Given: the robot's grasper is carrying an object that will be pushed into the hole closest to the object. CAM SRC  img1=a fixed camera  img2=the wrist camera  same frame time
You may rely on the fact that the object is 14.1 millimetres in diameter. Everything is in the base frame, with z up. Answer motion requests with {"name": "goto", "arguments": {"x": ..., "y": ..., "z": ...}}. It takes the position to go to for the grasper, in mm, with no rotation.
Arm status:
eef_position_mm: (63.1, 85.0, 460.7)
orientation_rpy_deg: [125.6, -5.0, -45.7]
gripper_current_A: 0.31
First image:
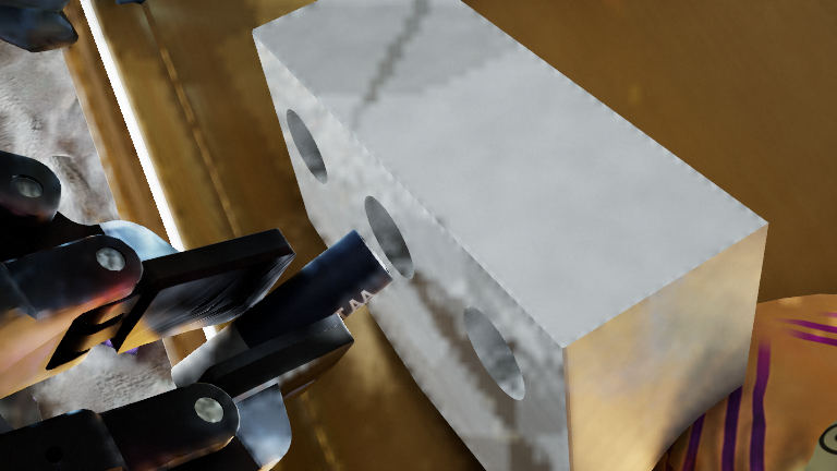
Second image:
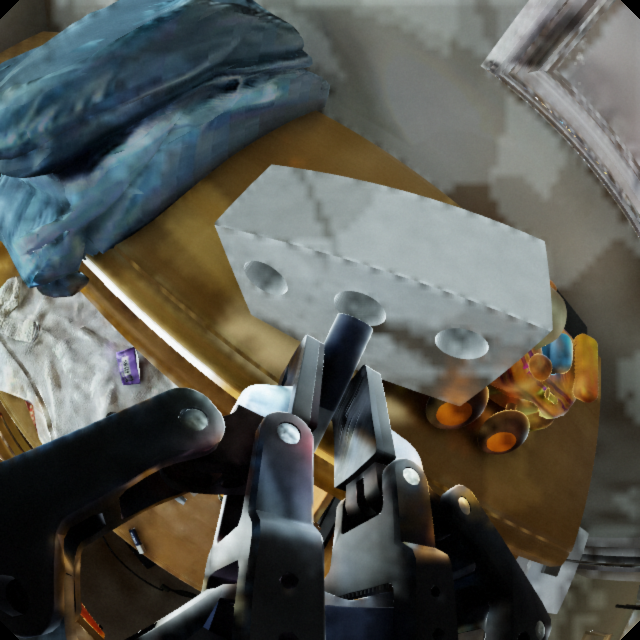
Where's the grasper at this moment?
(63.1, 85.0, 460.7)
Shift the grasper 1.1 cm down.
{"name": "goto", "arguments": {"x": 63.1, "y": 85.0, "z": 449.7}}
